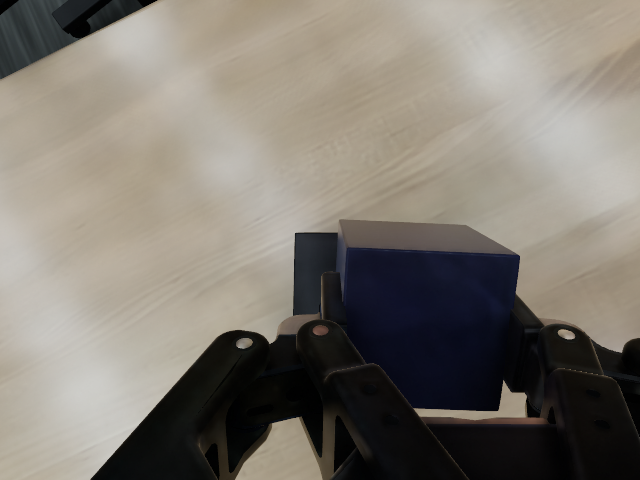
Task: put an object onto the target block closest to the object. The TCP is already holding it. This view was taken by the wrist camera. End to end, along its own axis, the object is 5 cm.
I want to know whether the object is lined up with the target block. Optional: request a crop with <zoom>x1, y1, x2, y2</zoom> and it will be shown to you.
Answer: <zoom>210, 80, 580, 450</zoom>
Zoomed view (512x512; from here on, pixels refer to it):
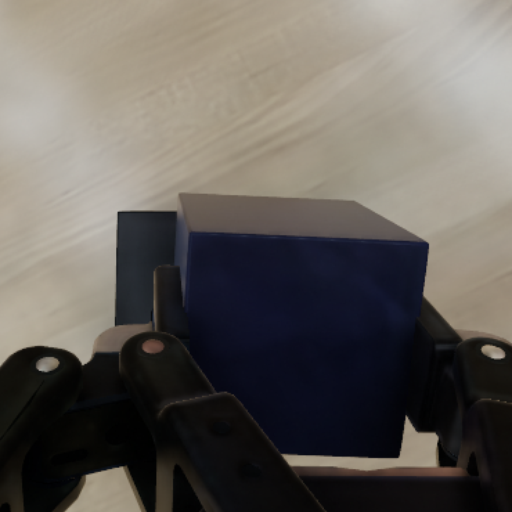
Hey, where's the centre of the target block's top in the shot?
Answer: (220, 317)
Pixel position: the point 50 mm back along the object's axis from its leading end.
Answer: (298, 351)
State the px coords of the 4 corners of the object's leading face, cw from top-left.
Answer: (177, 192), (355, 200), (336, 364), (168, 357)
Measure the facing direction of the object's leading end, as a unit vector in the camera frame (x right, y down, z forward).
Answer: [0.00, -0.21, 0.98]
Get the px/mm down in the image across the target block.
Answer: 3.3
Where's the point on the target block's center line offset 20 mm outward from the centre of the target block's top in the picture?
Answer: (221, 320)
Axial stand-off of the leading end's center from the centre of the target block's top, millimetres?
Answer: Can't tell exactly from nearly end-on: about 0 to 21 mm. A side view would help.
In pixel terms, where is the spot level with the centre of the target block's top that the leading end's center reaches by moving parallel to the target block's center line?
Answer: (256, 281)
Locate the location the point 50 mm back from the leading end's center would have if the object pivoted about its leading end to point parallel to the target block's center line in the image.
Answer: (276, 280)
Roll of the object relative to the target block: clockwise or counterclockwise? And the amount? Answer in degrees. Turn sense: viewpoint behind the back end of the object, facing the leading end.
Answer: Clockwise, 3°
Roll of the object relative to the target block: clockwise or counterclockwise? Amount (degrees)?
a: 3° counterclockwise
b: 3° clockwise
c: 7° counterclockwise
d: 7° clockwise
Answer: b
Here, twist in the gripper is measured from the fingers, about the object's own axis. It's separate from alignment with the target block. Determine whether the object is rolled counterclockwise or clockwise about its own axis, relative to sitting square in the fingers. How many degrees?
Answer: Clockwise, 2°
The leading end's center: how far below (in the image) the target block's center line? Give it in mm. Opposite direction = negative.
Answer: -10.9
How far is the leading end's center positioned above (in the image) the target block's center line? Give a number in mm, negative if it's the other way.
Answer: 10.9
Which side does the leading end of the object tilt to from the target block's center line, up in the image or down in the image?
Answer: Up
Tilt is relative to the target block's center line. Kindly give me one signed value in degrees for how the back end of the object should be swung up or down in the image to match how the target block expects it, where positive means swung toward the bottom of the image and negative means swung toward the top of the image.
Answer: -18°
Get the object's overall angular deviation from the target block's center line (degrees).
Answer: 18°
